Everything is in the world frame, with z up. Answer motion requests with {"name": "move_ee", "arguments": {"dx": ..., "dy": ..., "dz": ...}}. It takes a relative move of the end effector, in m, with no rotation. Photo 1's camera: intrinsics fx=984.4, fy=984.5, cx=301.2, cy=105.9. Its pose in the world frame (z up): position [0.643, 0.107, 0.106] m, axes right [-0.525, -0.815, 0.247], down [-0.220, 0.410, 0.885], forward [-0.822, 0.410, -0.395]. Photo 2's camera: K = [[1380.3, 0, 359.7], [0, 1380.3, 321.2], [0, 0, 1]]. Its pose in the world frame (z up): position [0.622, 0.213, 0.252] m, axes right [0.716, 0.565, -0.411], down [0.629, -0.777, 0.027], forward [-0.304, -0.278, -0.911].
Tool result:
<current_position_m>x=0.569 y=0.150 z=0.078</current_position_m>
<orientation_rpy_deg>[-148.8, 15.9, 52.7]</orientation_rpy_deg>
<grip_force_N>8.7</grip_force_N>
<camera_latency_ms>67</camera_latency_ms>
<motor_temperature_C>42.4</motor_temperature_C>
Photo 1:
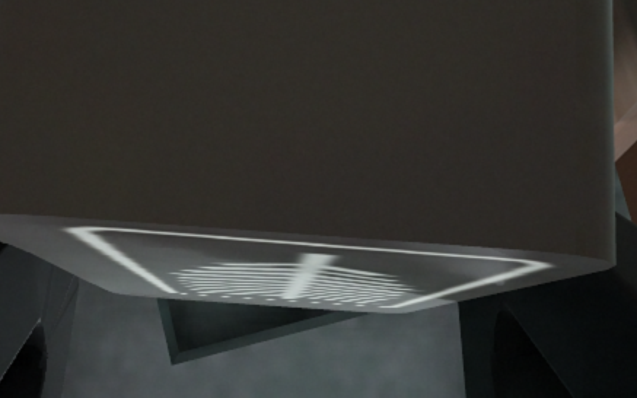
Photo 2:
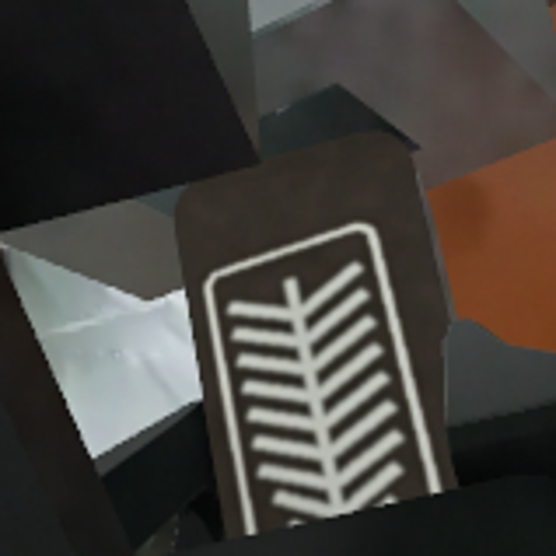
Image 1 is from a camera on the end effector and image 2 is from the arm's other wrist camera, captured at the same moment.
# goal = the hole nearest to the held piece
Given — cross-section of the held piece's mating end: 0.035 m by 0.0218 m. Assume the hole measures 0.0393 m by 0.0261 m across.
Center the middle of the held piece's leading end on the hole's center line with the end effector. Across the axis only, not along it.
{"name": "move_ee", "arguments": {"dx": -0.003, "dy": -0.003, "dz": 0.002}}
